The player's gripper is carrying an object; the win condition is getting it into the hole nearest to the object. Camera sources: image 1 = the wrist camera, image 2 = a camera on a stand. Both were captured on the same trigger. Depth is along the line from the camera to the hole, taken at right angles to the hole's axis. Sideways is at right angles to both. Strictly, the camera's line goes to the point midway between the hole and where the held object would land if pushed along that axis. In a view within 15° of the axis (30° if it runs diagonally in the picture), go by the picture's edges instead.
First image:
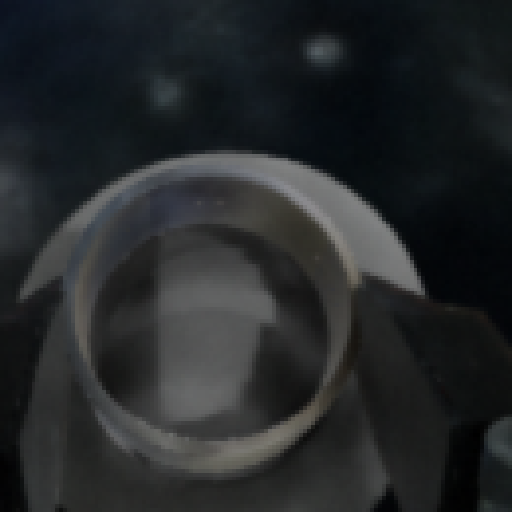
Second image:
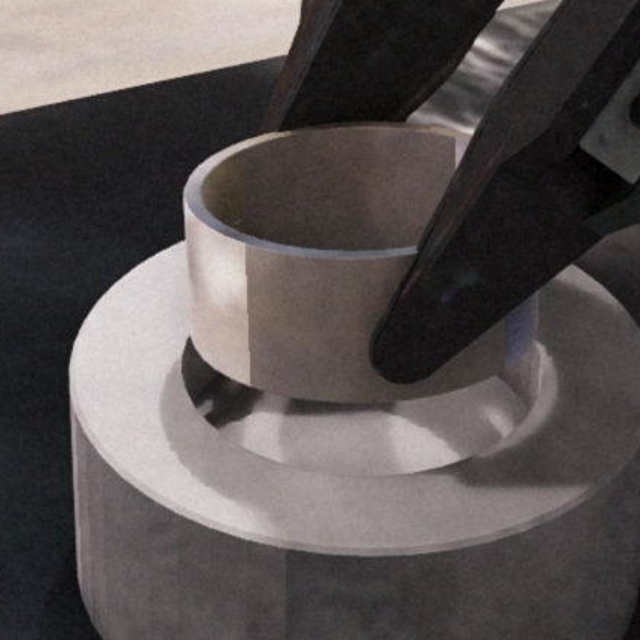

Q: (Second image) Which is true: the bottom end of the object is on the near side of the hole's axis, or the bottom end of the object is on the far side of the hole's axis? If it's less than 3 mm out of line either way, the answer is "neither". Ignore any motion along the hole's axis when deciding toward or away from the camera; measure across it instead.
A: neither

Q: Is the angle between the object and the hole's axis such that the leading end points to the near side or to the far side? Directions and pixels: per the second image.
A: near side

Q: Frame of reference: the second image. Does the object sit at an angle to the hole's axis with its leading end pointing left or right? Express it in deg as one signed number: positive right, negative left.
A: +2.5

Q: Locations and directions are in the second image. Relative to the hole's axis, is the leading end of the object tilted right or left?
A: right
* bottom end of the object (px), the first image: [209, 337]
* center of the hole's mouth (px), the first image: [212, 345]
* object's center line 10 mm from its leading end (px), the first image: [211, 320]
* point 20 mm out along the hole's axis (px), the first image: [193, 309]
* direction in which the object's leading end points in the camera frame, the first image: [0.03, 0.33, 0.95]
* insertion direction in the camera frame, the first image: [0.20, 0.35, 0.92]
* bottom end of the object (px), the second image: [363, 326]
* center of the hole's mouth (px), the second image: [361, 364]
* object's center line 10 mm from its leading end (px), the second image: [361, 254]
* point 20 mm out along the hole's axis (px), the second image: [364, 233]
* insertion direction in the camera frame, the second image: [0.02, 0.84, 0.55]
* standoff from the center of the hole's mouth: 0.6 cm
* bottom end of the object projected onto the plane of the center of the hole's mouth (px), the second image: [362, 362]
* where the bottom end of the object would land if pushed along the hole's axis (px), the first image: [213, 347]

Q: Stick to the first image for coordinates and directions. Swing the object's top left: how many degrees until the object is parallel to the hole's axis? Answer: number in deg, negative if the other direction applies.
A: +8.3

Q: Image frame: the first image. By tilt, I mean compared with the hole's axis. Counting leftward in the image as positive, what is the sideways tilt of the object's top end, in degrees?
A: -8.3°
